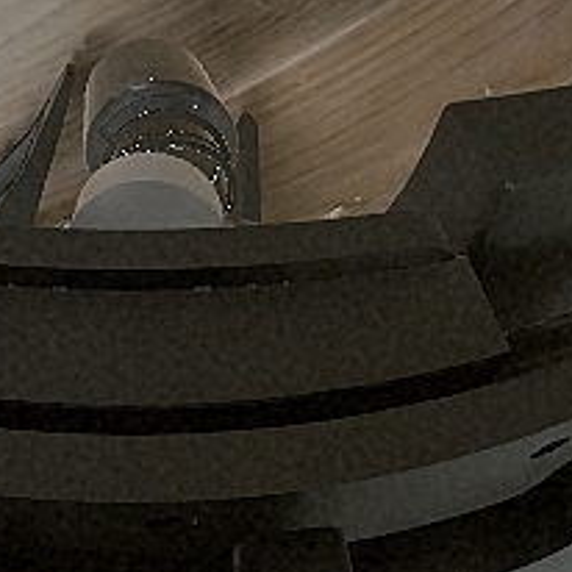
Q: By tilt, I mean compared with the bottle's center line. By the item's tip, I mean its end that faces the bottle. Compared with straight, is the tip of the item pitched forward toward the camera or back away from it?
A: The tip is pitched back away from the camera.
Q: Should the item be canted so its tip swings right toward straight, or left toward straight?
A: Left
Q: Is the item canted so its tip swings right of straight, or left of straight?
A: Right
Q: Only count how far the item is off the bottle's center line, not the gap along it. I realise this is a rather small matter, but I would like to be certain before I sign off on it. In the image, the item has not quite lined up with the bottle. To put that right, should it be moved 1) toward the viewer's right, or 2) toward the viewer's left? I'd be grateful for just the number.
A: 1
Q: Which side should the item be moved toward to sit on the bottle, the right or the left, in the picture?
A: right
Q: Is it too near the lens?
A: No
